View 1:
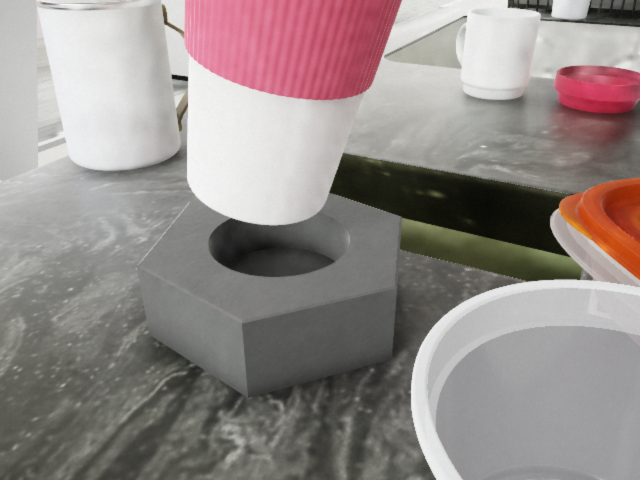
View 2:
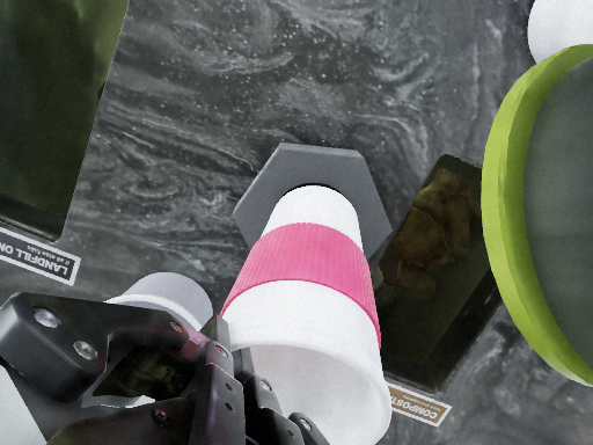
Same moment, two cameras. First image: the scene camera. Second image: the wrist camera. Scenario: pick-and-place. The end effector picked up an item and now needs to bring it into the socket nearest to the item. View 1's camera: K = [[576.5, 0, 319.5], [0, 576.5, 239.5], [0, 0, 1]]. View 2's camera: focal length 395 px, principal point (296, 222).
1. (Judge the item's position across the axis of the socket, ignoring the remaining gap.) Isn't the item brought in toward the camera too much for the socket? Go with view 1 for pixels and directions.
No

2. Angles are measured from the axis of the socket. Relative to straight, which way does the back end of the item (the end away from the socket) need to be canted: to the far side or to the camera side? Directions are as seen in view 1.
Far side

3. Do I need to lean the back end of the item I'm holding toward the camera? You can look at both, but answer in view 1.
No.

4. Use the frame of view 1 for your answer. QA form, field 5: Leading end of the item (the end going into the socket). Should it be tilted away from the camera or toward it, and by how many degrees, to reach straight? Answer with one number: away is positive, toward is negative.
-9°

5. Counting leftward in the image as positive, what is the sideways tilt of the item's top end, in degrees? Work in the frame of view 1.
-12°

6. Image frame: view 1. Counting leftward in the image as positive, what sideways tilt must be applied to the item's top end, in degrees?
12°

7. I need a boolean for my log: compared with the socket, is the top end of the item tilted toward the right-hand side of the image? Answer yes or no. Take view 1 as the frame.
yes

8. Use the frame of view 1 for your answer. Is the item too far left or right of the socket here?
left
